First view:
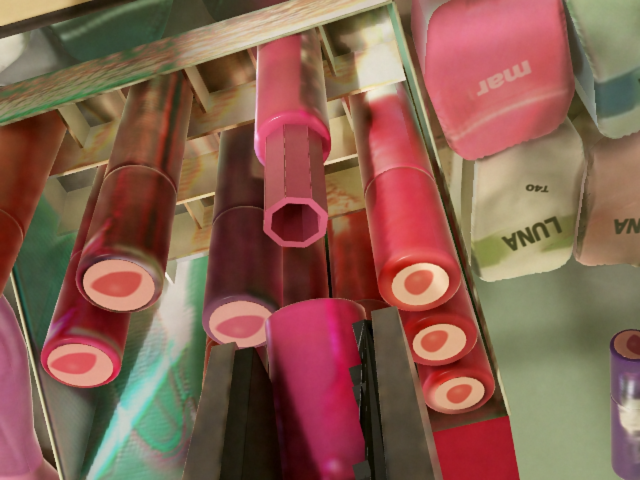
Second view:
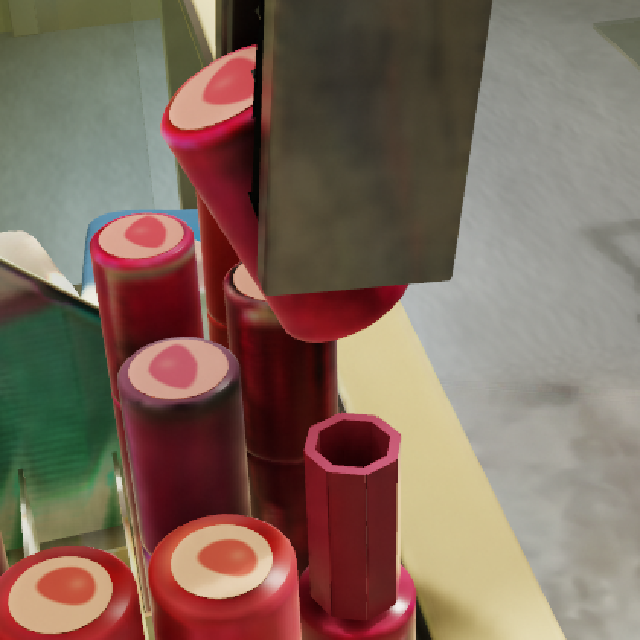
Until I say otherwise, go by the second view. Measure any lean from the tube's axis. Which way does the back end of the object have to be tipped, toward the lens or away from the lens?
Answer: Away from the lens

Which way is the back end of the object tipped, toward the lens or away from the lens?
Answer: Toward the lens

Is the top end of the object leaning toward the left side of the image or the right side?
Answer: Left side

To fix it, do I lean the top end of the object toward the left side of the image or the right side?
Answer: Right side

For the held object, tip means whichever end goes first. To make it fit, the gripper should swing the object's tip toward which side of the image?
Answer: Left

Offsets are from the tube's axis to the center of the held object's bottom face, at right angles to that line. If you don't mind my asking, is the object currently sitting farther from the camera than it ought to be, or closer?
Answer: closer

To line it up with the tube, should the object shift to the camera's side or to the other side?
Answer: the other side
